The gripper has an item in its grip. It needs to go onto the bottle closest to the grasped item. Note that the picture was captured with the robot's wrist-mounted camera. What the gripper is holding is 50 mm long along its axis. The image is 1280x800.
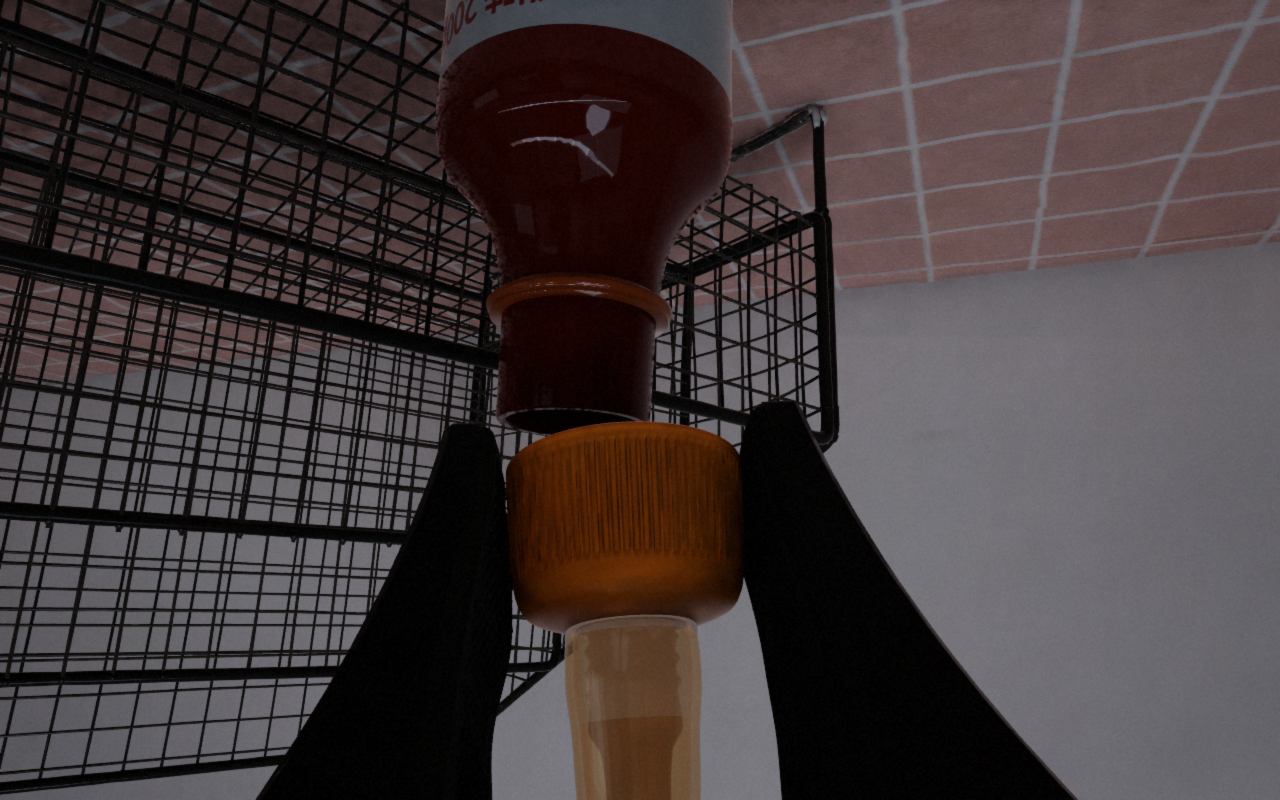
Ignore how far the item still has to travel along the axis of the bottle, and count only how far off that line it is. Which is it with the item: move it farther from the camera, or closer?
Move it farther from the camera, 15 mm.
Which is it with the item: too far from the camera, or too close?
Too close to the camera, 15 mm.
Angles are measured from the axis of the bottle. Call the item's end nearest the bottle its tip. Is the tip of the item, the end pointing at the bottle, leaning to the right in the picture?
No
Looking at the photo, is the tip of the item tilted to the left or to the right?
To the left.
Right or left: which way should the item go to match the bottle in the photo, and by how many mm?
Left, 8 mm
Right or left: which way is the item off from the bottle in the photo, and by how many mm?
Right, 8 mm
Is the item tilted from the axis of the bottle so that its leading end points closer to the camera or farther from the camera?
Farther
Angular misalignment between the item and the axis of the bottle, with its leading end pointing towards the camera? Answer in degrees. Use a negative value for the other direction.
-13.1
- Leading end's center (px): [623, 468]
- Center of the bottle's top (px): [573, 424]
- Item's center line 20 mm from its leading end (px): [631, 613]
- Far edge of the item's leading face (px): [620, 505]
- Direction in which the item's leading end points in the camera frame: [-0.06, -0.90, 0.44]
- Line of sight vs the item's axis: 68.8 degrees
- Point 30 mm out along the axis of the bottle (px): [563, 619]
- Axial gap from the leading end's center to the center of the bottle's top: 9 mm
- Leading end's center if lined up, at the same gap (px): [570, 479]
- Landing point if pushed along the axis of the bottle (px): [625, 406]
